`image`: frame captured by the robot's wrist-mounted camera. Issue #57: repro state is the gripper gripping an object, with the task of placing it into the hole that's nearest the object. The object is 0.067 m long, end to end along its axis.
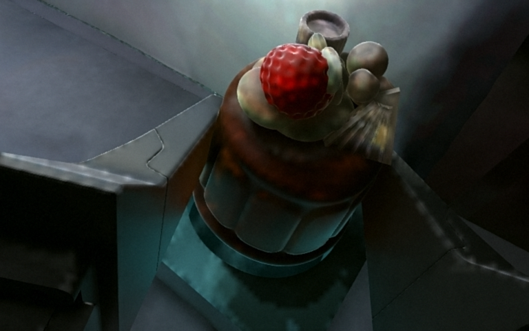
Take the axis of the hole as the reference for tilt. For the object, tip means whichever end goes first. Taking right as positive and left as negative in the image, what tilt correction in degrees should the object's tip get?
4°
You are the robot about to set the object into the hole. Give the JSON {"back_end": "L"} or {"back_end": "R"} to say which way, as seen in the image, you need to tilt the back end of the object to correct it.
{"back_end": "L"}
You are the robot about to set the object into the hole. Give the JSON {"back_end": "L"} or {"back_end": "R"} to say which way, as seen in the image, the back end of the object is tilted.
{"back_end": "R"}
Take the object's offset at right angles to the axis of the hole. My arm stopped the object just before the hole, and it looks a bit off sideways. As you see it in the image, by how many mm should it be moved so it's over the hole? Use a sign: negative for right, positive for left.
+1 mm
